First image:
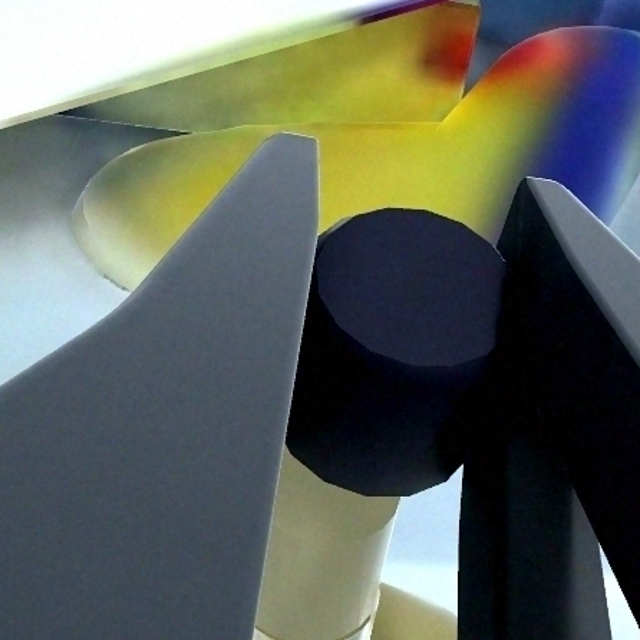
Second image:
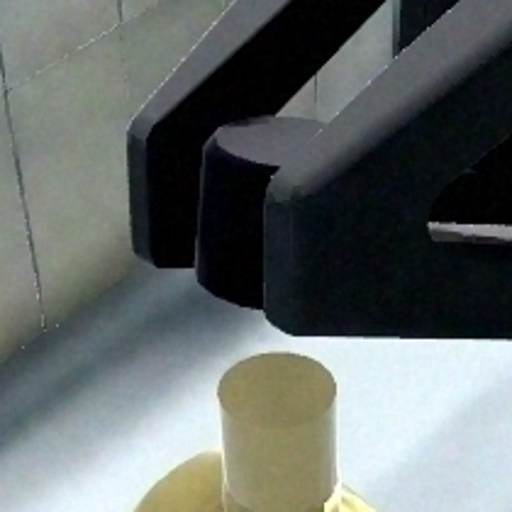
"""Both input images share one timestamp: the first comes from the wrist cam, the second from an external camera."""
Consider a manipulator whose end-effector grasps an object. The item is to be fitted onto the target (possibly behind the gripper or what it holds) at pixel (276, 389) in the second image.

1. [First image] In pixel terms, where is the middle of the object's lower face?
(375, 408)

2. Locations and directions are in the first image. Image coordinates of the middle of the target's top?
(326, 486)

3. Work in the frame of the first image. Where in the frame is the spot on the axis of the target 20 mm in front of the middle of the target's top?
(367, 279)

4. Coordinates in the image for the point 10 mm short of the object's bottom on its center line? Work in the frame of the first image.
(405, 321)

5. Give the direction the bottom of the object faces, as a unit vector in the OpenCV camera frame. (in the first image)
[-0.27, 0.67, 0.69]

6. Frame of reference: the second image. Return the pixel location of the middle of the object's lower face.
(274, 280)

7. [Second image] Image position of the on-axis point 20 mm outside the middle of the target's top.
(267, 218)

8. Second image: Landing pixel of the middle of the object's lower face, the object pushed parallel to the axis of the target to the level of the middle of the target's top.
(278, 367)

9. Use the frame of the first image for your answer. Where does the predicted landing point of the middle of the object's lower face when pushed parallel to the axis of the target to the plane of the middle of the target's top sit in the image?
(352, 513)

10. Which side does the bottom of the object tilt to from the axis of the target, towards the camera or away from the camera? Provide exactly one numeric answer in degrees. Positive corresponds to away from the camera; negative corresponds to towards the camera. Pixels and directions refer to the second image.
-11

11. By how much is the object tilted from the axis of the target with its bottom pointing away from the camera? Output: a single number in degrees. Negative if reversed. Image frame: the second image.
-11

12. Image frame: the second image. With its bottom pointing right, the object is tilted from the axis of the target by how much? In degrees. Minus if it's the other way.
-8

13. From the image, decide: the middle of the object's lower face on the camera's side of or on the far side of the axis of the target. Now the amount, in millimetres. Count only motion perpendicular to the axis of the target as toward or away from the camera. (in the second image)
Far side, 3.2 mm

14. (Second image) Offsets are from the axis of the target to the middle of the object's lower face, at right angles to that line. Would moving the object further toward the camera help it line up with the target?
Yes
